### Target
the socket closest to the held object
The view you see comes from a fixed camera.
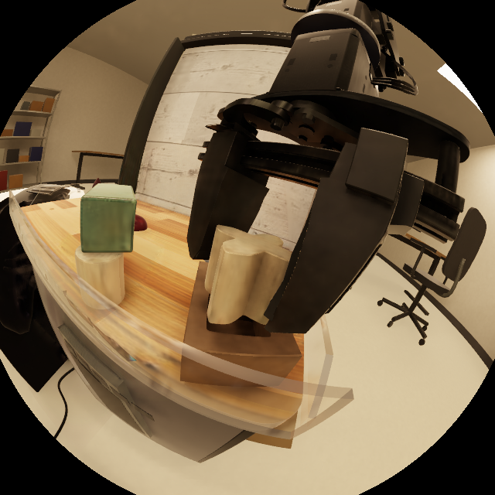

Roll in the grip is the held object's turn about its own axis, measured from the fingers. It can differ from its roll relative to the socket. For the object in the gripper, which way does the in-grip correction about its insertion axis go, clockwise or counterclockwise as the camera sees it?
counterclockwise

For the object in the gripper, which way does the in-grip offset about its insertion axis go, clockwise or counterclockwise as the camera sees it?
clockwise

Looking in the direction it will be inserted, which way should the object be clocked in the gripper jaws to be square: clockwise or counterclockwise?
Counterclockwise

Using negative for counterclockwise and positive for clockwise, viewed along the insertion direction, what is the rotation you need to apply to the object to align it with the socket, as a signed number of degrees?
+7°

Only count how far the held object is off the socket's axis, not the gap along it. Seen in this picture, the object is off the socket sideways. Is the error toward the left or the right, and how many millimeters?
Toward the left, 0.7 mm

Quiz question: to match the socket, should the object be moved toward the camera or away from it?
Away from it

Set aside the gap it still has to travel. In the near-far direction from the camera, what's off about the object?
It's too near the camera.

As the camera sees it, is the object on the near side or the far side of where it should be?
the near side
